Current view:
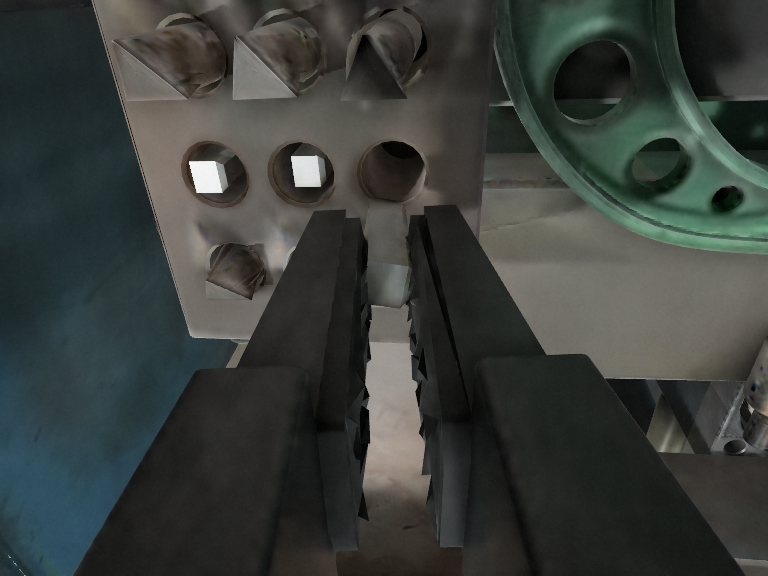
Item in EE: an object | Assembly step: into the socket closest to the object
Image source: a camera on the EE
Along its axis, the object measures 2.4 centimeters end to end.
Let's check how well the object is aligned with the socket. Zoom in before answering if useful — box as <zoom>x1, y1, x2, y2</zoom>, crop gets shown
<zoom>270, 80, 530, 340</zoom>
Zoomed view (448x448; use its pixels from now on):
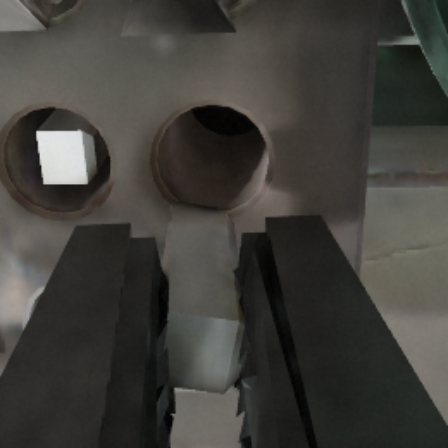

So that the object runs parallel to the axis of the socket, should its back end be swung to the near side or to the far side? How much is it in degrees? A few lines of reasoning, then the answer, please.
If it were straight, the object would be seen about 24° from end-on
It's seen about 21° from end-on
Its back end leans 24 - 21 = 3° to the near side, so its leading end points to the far side
Answer: Far side, 3°

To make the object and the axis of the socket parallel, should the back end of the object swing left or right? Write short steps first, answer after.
Leading end at x=198, y=235
20 mm back along its center line: x=202, y=331
If it were straight, that would be at x=172, y=341
The difference has a component of 26.6 px right
At about 13.34 px/mm, that's 26.6 / 13.34 = 2.0 mm
Its back end leans asin(2.0 / 20) = 6° that way, so its leading end points left
Answer: Left

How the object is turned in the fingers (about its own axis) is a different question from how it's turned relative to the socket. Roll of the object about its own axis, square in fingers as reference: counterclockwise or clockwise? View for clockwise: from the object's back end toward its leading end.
Clockwise

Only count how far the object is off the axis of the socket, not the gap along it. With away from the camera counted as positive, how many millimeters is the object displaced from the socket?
2.8 mm
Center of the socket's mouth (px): x=212, y=162
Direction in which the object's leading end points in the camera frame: [-0.01, -0.48, 0.87]
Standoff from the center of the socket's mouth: 12.8 mm
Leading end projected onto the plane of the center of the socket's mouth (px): x=210, y=187
